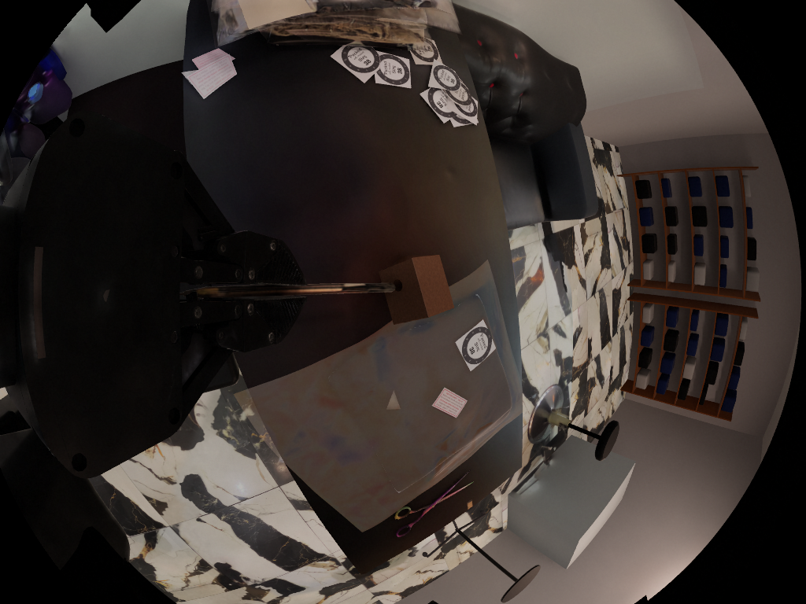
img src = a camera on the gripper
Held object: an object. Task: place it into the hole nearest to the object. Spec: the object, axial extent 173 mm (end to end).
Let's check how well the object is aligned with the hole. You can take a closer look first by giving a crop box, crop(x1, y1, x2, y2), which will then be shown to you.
crop(340, 250, 440, 350)
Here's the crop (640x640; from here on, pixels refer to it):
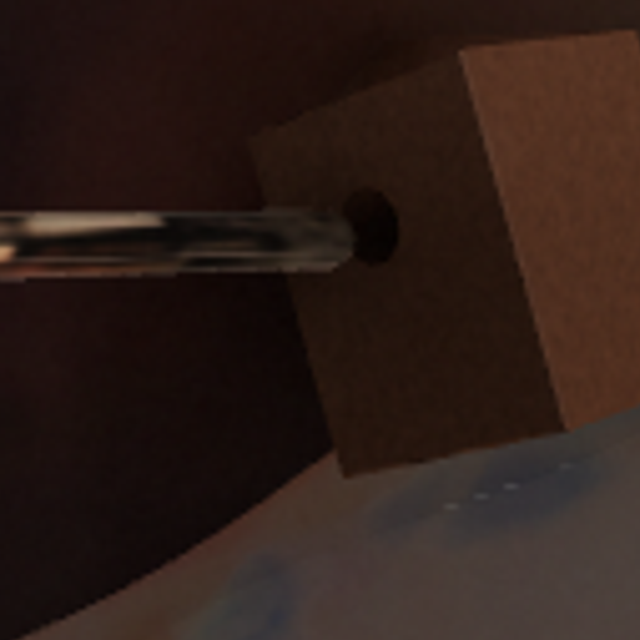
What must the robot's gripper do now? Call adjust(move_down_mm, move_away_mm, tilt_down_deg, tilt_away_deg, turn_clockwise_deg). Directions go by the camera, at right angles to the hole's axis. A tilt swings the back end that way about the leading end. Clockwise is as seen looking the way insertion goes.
adjust(-0.9, 2.5, 9, -7, 0)
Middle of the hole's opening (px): (369, 226)
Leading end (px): (342, 238)
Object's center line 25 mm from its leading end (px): (189, 242)
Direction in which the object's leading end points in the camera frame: [0.76, -0.05, 0.65]
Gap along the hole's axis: 8.4 mm
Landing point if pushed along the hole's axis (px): (383, 229)
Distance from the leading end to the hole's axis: 2.6 mm
